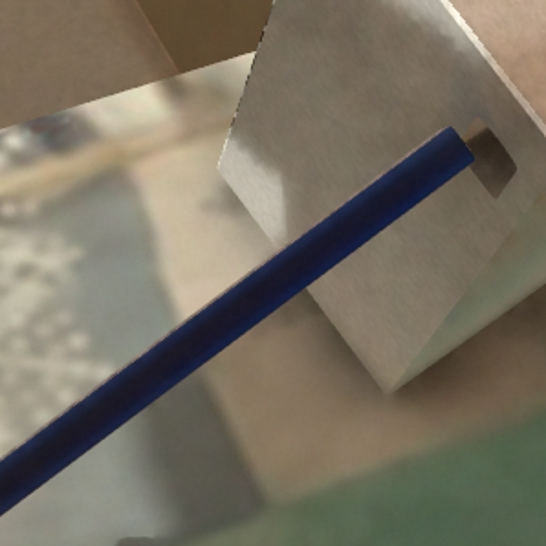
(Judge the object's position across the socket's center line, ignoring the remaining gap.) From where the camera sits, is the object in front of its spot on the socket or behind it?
in front
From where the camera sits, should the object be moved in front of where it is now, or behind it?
behind
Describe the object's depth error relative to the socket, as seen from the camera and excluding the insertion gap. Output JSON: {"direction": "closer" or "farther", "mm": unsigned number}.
{"direction": "closer", "mm": 3}
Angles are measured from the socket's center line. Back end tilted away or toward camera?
away
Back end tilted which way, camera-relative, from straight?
Away from the camera.
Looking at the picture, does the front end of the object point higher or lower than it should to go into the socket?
higher
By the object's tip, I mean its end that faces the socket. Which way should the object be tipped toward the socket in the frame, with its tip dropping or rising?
dropping
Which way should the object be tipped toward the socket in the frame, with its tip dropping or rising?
dropping
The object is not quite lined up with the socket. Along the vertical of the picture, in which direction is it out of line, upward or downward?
Upward
